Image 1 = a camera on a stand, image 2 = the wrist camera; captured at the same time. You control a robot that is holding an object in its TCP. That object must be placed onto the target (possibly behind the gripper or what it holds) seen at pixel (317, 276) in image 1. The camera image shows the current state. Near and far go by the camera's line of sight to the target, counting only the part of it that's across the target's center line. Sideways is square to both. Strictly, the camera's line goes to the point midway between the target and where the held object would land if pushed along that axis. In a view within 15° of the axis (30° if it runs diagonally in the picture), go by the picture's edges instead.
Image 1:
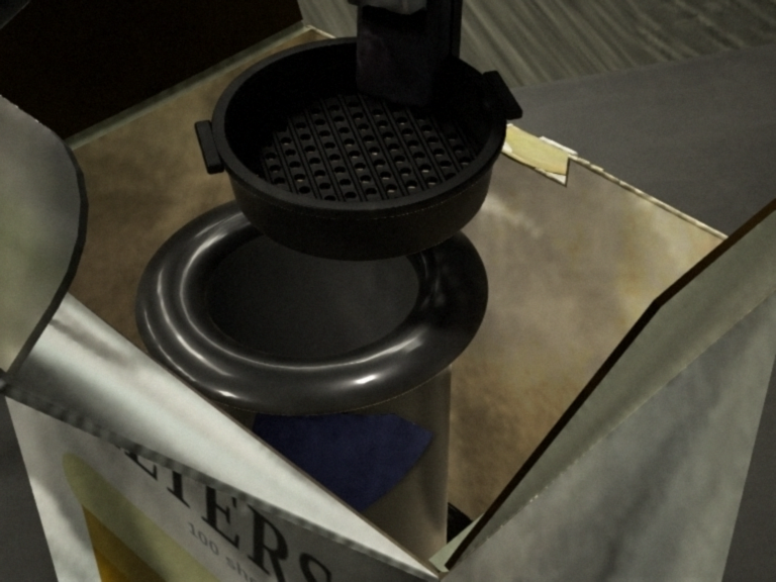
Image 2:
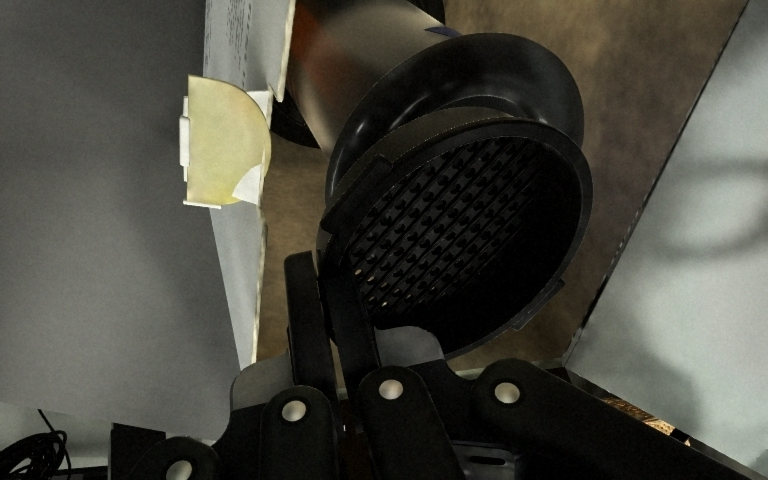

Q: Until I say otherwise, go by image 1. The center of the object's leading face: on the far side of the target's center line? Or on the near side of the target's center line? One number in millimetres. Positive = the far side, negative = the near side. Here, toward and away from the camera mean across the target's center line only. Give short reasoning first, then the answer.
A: Image 1: leading end at (360, 175), target at (317, 276)
Image 2: leading end at (433, 223), target at (465, 178)
Let g be the gap along the axis, d the offset away from image 1's camera, and s the offset to the right in image 1
s ≈ 11.1 mm
In image 1 it looks 22.9 mm out along the axis: 0.77 g + 0.64 d - 0.01 s = 22.9
In image 2 it looks -13.5 mm across the axis (right is positive): -1.0 d + 0.08 s = -13.5
Solving: g = 17.9 mm, d = 14.4 mm
So: +14.4
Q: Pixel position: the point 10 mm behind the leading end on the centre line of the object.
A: (358, 139)
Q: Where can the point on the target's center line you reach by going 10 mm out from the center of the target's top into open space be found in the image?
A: (315, 242)
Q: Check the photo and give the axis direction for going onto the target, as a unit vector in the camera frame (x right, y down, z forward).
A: [0.02, 0.76, 0.65]
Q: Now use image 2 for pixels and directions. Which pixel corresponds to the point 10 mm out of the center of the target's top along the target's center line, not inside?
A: (482, 196)
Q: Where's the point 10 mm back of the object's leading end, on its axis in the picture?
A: (450, 245)
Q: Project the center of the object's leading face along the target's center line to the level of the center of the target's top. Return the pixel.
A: (407, 187)
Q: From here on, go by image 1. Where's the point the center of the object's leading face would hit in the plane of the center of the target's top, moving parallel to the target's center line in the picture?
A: (362, 236)
